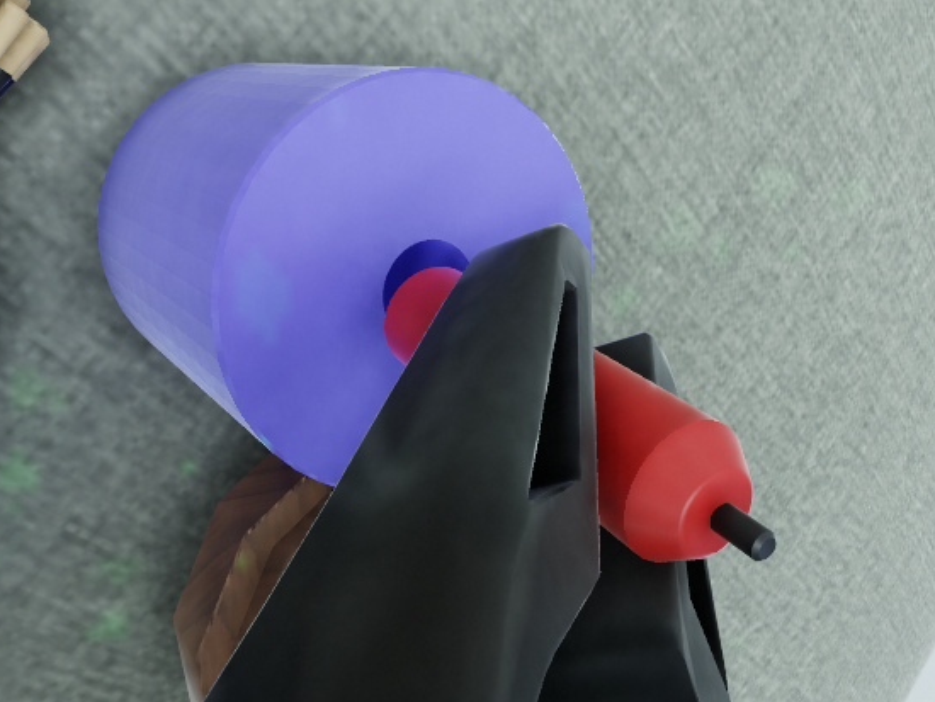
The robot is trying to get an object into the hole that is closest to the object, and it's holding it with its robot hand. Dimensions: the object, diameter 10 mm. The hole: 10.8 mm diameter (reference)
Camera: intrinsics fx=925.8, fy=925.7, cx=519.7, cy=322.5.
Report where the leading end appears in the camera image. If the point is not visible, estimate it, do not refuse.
(432, 317)
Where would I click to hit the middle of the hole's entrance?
(429, 291)
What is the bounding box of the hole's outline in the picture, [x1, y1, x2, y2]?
[382, 239, 473, 342]
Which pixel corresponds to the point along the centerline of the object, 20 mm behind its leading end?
(553, 400)
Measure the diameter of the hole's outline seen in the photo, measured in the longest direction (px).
105
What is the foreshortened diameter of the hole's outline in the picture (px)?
88
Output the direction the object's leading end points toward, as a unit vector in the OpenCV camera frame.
[-0.54, -0.32, 0.78]
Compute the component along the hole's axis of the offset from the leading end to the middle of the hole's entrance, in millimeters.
8.7
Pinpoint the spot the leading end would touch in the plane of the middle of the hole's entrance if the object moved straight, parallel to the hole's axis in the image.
(388, 298)
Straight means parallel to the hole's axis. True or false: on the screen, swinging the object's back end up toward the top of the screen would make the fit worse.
False
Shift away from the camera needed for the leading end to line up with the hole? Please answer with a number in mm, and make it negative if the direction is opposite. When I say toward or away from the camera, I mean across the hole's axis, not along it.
4.2
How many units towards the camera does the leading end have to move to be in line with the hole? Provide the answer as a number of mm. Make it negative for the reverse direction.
-4.2
